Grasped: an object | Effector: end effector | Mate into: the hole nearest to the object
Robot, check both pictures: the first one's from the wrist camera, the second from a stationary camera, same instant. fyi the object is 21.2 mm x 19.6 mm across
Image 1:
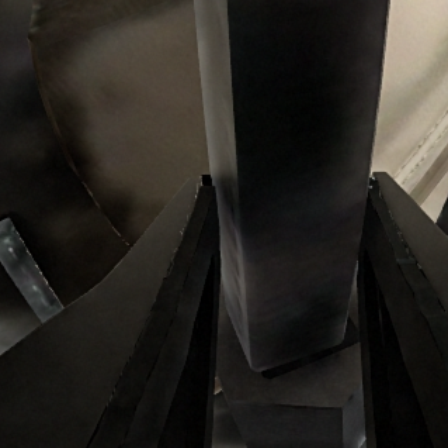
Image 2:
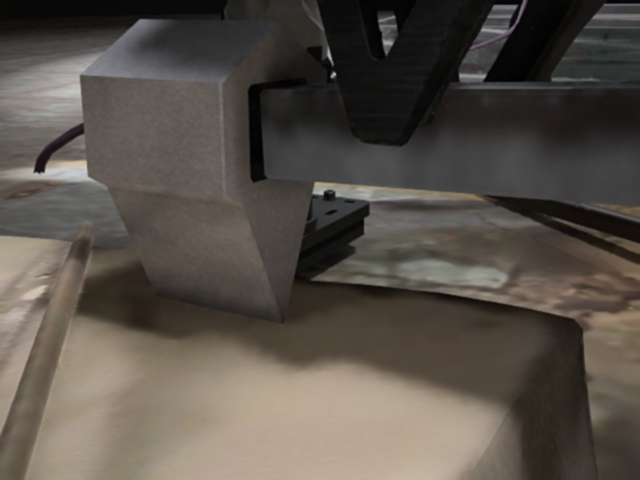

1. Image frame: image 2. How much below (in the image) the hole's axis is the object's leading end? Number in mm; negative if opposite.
0
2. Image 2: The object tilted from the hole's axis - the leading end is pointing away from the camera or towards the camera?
away
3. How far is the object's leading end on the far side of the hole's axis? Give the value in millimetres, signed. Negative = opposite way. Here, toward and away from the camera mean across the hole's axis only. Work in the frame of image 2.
3
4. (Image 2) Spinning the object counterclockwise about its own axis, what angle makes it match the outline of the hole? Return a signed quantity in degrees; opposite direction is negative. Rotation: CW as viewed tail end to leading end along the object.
1
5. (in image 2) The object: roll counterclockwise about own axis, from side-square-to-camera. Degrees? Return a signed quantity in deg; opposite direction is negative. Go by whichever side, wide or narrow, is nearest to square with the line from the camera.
7
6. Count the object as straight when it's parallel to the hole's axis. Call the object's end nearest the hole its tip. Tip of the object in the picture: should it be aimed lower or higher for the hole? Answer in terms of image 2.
higher
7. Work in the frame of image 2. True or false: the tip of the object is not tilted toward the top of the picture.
True
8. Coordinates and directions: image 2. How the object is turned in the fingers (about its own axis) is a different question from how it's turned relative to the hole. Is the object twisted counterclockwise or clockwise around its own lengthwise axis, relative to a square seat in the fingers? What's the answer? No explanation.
counterclockwise
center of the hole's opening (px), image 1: [296, 324]
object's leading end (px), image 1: [283, 323]
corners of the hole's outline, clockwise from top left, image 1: [232, 307], [322, 273], [364, 340], [265, 381]
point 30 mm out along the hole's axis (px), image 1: [283, 240]
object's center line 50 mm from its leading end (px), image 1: [285, 159]
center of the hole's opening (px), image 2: [279, 128]
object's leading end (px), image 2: [292, 129]
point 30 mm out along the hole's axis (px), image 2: [396, 138]
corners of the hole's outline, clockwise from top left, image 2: [247, 85], [307, 76], [308, 166], [250, 183]
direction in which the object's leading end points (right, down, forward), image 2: [-0.79, -0.10, 0.60]
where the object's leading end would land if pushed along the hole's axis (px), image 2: [286, 129]
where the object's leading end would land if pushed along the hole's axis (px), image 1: [284, 327]
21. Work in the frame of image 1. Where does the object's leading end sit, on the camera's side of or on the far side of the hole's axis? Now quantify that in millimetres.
0 mm
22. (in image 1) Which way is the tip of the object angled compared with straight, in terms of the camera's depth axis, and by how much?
Away from the camera, 2°
